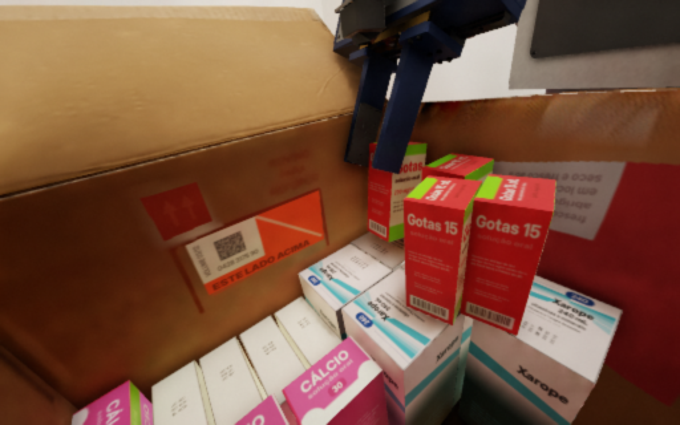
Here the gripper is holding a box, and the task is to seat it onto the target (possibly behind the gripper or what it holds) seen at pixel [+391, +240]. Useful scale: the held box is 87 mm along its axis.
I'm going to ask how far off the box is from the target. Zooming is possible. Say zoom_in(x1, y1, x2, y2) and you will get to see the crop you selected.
zoom_in(310, 160, 470, 320)
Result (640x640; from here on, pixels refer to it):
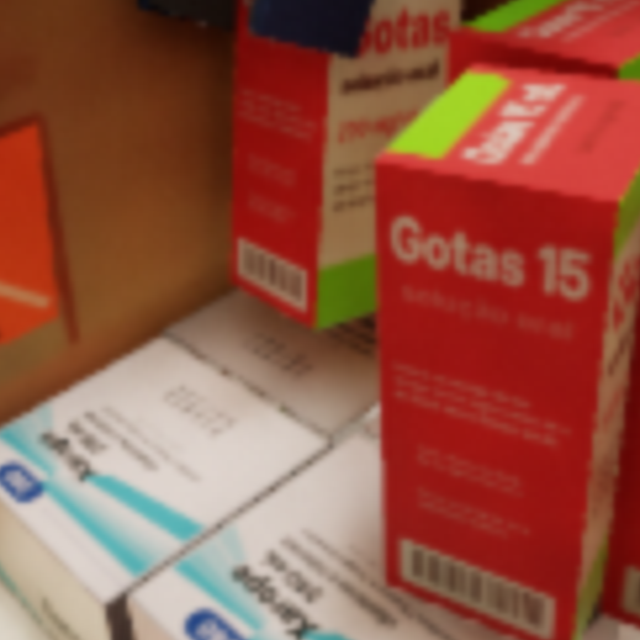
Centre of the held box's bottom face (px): (329, 287)
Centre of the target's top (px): (328, 322)
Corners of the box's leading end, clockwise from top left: (228, 282), (341, 250), (433, 292), (314, 331)
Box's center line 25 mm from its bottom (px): (335, 195)
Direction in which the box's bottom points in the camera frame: [0.01, 0.94, 0.35]
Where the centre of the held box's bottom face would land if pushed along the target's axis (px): (331, 325)
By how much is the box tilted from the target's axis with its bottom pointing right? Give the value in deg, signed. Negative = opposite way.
-6
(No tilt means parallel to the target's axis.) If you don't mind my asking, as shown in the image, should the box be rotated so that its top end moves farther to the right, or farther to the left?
Its top end should move 6° farther to the left.
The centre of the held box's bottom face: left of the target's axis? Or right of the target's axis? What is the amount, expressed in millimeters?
0.7 mm right
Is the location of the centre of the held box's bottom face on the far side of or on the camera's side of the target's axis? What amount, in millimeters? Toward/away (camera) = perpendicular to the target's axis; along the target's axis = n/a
Hard to tell from this view: probably between 4.0 mm to the camera's side and 6.0 mm to the far side. A closer look or another angle would help.
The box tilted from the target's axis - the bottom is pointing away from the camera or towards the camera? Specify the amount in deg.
9 degrees towards
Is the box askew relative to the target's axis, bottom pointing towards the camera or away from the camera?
Towards
